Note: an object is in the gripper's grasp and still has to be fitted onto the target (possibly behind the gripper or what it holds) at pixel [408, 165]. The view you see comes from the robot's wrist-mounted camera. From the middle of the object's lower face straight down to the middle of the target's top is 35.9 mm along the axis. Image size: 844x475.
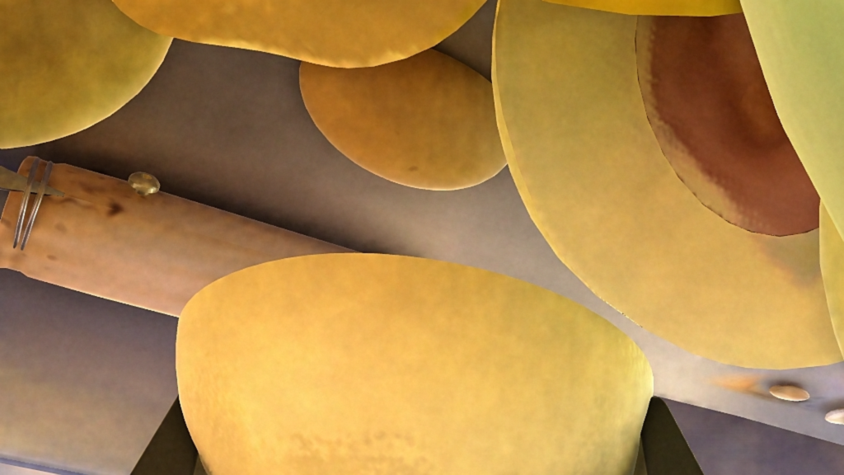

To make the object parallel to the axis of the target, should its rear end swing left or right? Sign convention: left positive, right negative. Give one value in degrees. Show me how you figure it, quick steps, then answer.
Leading end at (422, 370)
10 mm back along its center line: (418, 436)
If it were straight, that would be at (417, 437)
The difference has a component of 1.5 px right
At about 7.24 px/mm, that's 1.5 / 7.24 = 0.2 mm
Its rear end leans asin(0.2 / 10) = 1° that way, so its leading end points left
Answer: 1

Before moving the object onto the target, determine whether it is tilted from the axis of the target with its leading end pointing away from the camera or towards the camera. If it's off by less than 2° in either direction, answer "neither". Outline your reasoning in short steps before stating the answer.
Leading end at (422, 370)
10 mm back along its center line: (418, 436)
If it were straight, that would be at (417, 437)
The difference has a component of 1.4 px towards the camera
At about 2.34 px/mm, that's 1.4 / 2.34 = 0.6 mm
Its rear end leans asin(0.6 / 10) = 3° that way, so its leading end points away from the camera
Answer: Away

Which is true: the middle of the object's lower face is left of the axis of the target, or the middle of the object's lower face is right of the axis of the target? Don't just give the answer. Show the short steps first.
Leading end at (422, 370), target at (408, 165)
Gap along the axis ≈ 35.9 mm
Pushed straight on, it lands at (439, 167)
Its miss has a component of 30.4 px right
Scale that way ≈ 6.07 px/mm
Offset = 30.4 / 6.07 = 5.0 mm
Answer: Right
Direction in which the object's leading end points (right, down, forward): [0.05, -0.83, 0.56]
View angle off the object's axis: 64°
